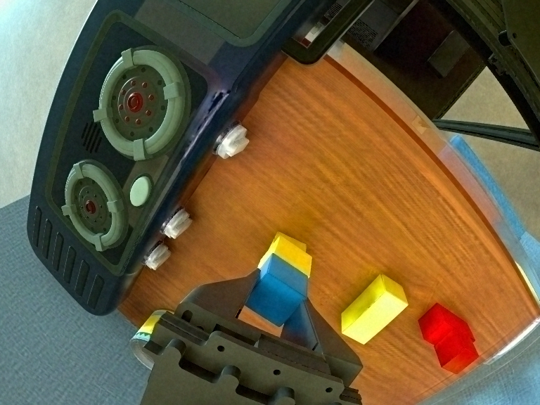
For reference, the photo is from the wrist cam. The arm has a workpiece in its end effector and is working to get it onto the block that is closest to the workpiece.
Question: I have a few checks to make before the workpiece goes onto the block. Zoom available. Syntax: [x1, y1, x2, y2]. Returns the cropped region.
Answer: [230, 220, 340, 330]
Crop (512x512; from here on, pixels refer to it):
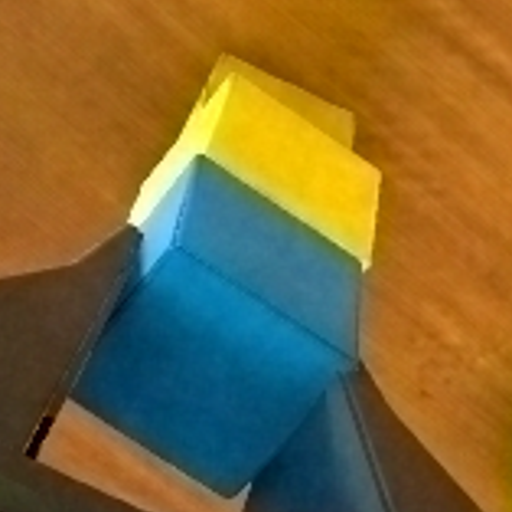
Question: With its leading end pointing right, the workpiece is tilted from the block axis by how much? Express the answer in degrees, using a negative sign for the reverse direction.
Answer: -2
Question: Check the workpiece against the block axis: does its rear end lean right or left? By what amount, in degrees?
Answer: 2° right
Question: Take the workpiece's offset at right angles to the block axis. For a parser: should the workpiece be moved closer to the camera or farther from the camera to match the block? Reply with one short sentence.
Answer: It should be moved farther from the camera.
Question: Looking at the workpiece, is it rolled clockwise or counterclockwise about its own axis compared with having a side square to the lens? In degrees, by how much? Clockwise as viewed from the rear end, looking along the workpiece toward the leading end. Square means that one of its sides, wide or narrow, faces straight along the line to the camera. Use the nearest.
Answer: 24° clockwise
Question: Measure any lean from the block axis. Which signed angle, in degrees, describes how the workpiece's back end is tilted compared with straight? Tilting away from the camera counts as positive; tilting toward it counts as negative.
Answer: -6°
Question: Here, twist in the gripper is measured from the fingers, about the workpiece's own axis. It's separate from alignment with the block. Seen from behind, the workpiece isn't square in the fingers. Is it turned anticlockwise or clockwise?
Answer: clockwise
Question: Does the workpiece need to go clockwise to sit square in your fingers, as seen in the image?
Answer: No
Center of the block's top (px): (232, 273)
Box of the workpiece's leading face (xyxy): [92, 146, 364, 388]
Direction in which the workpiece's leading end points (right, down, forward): [0.14, -0.22, 0.97]
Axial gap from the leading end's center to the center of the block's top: 3 mm
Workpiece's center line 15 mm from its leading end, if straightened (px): (207, 332)
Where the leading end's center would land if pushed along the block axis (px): (229, 262)
